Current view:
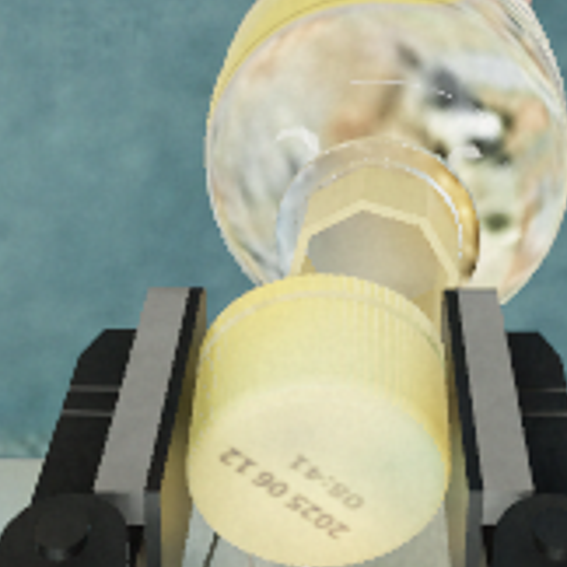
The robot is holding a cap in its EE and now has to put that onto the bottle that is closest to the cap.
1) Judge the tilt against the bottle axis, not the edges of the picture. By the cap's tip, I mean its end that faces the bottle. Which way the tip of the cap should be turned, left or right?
It should be turned to the right.
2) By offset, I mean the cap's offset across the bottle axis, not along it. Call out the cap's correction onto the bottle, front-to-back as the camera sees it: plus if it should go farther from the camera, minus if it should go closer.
+1.8 mm
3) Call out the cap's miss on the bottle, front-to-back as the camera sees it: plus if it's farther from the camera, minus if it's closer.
-1.8 mm
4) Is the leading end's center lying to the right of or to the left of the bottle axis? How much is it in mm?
Left, 4.6 mm
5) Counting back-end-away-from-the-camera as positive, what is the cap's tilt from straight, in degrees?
16 degrees
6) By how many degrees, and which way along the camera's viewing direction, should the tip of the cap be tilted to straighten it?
16° away from the camera
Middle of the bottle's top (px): [371, 283]
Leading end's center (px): [322, 368]
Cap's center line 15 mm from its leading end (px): [318, 470]
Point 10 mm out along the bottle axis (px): [367, 317]
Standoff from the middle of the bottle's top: 28.0 mm
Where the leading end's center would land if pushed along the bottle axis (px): [342, 265]
